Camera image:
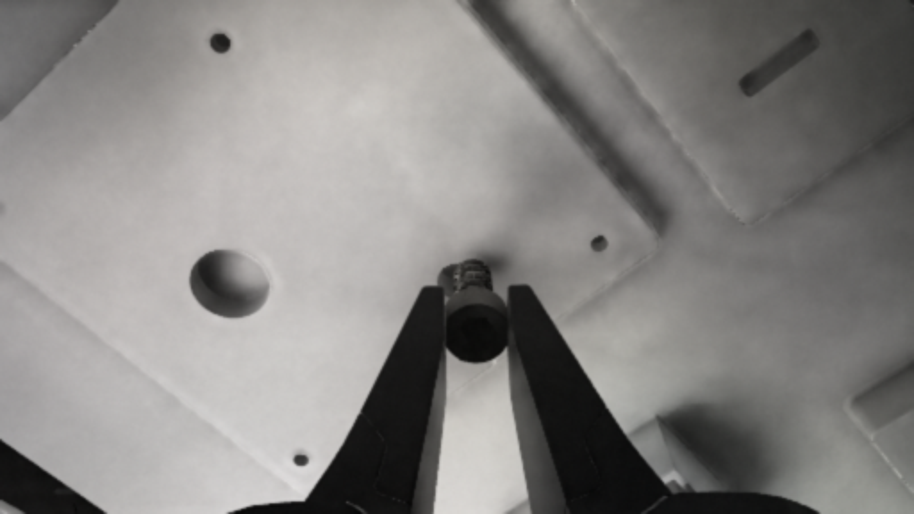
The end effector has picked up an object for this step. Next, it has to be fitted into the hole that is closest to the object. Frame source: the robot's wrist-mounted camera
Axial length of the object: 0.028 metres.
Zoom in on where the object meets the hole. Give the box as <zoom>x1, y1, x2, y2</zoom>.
<zoom>400, 210, 580, 390</zoom>
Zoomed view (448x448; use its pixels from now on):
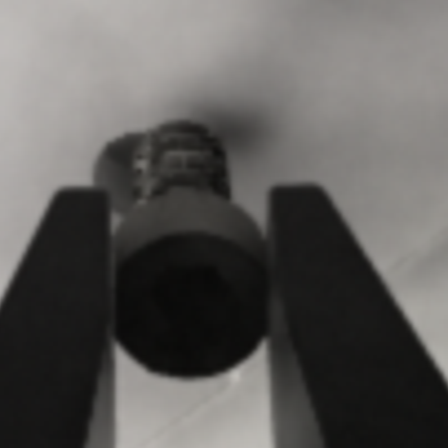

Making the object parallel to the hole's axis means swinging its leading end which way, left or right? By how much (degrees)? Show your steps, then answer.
Leading end at (179, 161)
20 mm back along its center line: (187, 259)
If it were straight, that would be at (191, 285)
The difference has a component of 2.2 px left
At about 12.65 px/mm, that's 2.2 / 12.65 = 0.2 mm
Its back end leans asin(0.2 / 20) = 1° that way, so its leading end points right
=> Left, 1 deg

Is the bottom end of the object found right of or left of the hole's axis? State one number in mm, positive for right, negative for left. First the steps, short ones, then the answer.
Leading end at (179, 161), hole at (144, 175)
Gap along the axis ≈ 2.0 mm
Pushed straight in, it lands at (178, 150)
Its miss has a component of 35.4 px right
Scale that way ≈ 11.32 px/mm
Offset = 35.4 / 11.32 = 3.1 mm
=> +3.1

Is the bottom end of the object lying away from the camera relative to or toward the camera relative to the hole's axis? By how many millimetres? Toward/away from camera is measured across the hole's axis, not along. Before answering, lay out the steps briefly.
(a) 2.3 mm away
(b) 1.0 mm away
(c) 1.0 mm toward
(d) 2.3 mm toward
Leading end at (179, 161), hole at (144, 175)
Gap along the axis ≈ 2.0 mm
Pushed straight in, it lands at (178, 150)
Its miss has a component of 23.0 px toward the camera
Scale that way ≈ 9.84 px/mm
Offset = 23.0 / 9.84 = 2.3 mm
=> d

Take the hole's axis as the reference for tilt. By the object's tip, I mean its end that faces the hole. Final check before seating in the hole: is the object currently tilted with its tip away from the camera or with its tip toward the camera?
It is tilted with its tip 7° away from the camera.

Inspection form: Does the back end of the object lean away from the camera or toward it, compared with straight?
The back end leans 7° toward the camera.
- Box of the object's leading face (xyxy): [132, 118, 225, 203]
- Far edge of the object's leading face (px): (182, 203)
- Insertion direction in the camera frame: [-0.03, -0.47, 0.88]
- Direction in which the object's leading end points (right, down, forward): [-0.02, -0.37, 0.93]
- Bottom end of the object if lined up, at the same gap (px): (145, 187)
